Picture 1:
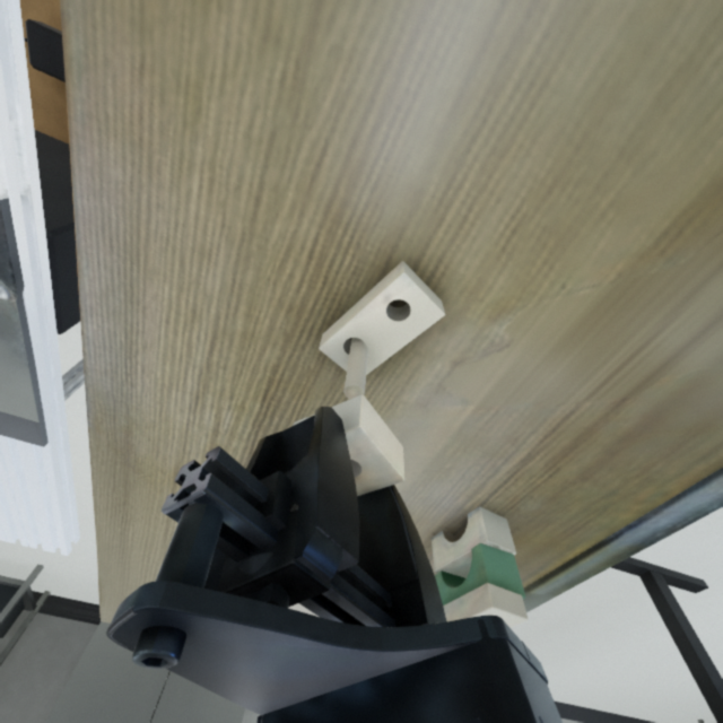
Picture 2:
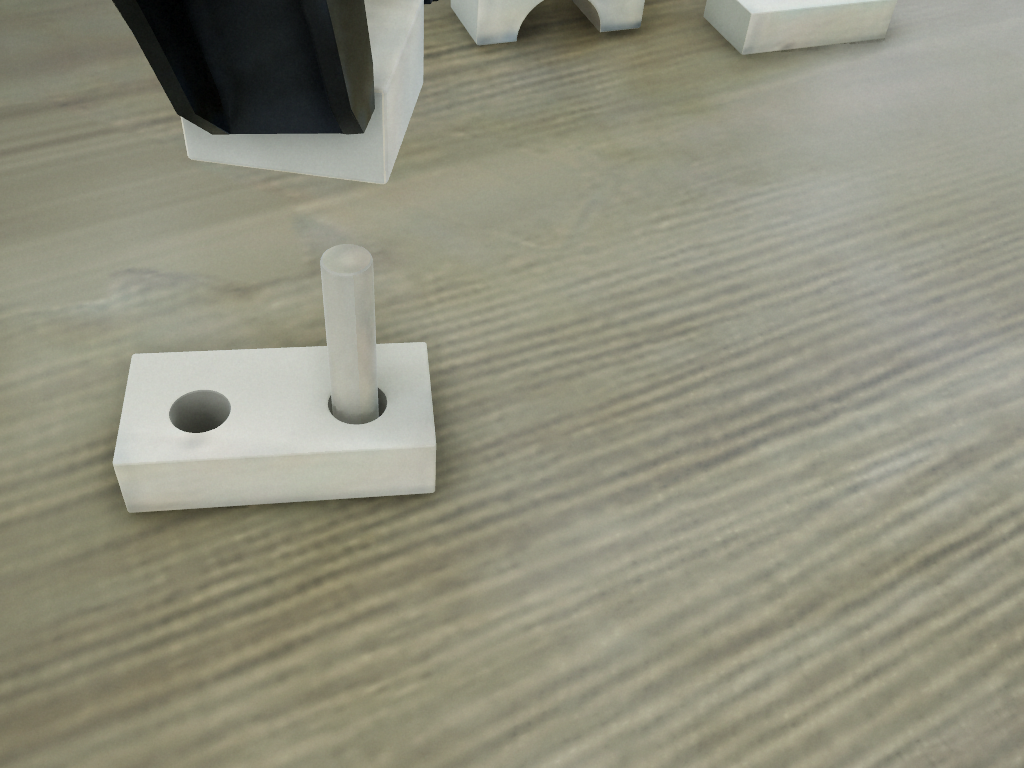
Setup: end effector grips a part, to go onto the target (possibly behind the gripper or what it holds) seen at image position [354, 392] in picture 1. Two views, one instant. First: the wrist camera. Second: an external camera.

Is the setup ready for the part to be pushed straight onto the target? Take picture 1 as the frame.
Not yet. Shift the part 4.8 mm to the far side. Then guide it straight on.

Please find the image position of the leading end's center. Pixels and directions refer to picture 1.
(349, 434)

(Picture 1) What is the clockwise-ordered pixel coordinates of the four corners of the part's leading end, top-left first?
(292, 422), (362, 392), (404, 447), (339, 469)

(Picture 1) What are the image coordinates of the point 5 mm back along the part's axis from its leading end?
(348, 445)

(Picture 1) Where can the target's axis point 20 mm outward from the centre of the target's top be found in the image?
(350, 426)

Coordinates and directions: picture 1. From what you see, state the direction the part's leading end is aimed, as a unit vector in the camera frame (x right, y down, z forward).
[0.06, -0.58, 0.81]

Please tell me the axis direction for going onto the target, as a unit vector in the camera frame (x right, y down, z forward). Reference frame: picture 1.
[0.06, -0.58, 0.81]

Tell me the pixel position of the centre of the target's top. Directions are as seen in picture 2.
(347, 257)

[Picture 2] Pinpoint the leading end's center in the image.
(312, 120)

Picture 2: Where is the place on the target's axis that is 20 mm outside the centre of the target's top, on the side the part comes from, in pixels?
(341, 159)

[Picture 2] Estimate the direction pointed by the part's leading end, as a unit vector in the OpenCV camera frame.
[-0.07, 0.71, 0.70]

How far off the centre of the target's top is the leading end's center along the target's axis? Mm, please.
28.8 mm

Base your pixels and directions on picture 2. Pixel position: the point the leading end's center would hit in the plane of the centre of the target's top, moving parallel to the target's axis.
(324, 268)

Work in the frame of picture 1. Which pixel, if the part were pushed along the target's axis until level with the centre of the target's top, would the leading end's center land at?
(355, 384)
